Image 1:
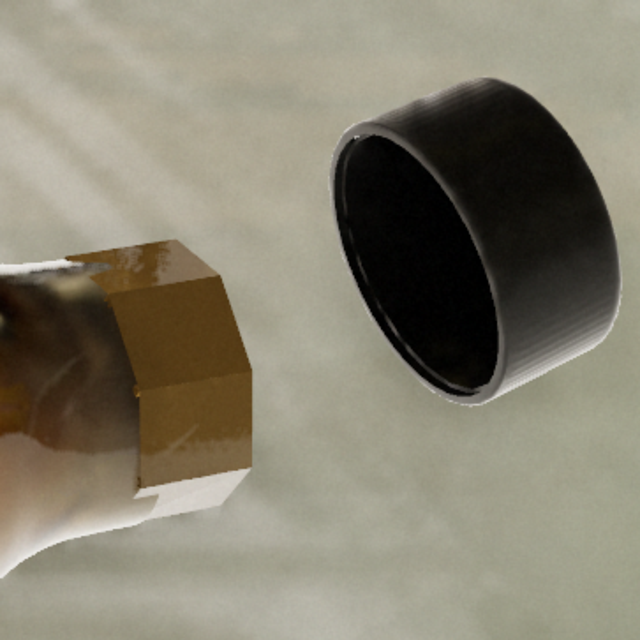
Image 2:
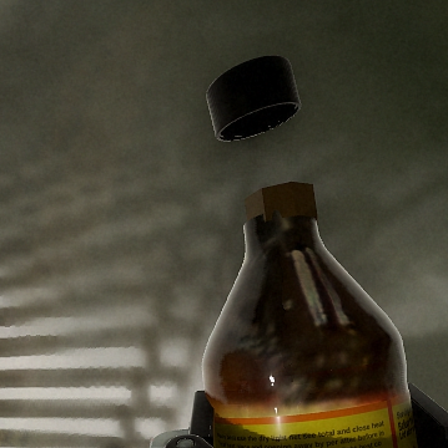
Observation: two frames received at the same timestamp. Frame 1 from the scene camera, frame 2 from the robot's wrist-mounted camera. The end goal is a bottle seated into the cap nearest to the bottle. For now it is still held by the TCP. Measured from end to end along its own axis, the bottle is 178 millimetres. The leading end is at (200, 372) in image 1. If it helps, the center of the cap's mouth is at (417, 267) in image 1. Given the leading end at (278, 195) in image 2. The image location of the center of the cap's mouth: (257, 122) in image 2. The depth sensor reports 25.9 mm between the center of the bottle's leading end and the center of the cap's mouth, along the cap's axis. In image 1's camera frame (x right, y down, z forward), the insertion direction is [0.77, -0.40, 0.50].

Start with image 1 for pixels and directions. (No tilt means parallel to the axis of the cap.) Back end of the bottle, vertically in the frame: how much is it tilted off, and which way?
13.8°, up
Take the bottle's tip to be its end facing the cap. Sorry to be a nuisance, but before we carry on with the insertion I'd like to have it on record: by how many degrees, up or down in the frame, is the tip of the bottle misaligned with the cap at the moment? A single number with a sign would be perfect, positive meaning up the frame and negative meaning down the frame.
-13.8°
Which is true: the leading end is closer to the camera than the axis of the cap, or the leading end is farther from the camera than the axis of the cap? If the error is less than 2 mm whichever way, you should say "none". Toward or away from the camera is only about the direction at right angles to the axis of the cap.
none
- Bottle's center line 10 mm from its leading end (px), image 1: (103, 388)
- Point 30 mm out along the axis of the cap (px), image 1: (159, 383)
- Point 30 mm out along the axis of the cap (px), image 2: (280, 207)
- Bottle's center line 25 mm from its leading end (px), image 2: (288, 263)
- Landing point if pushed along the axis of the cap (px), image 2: (259, 122)
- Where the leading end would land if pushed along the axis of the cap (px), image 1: (422, 273)
